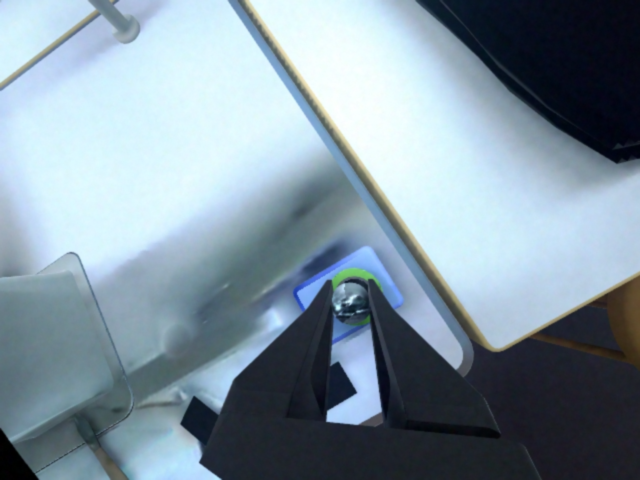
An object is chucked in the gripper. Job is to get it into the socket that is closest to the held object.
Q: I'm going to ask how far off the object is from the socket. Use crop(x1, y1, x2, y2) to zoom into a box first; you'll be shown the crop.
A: crop(310, 250, 410, 350)
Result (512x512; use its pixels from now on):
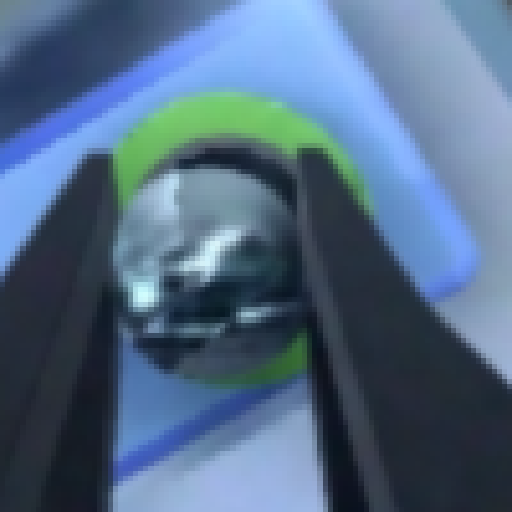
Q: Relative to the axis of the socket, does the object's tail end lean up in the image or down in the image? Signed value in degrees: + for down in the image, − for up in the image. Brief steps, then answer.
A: Leading end at [207, 250]
10 mm back along its center line: [207, 296]
If it were straight, that would be at [209, 266]
The difference has a component of 31.3 px down in the image
At about 9.12 px/mm, that's 31.3 / 9.12 = 3.4 mm
Its tail end leans asin(3.4 / 10) = 20° that way, so its leading end points up in the image
So: 20
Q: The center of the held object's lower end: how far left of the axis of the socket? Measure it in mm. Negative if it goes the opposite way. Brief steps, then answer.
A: Leading end at [207, 250], socket at [229, 239]
Gap along the axis ≈ 10.6 mm
Pushed straight in, it lands at [207, 235]
Its miss has a component of 22.8 px left
Scale that way ≈ 7.71 px/mm
Offset = 22.8 / 7.71 = 3.0 mm
So: 3.0
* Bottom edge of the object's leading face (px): [209, 333]
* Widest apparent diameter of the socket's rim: 188 px
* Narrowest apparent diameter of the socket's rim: 179 px
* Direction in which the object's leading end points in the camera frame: [0.14, -0.25, 0.96]
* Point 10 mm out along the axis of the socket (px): [232, 253]
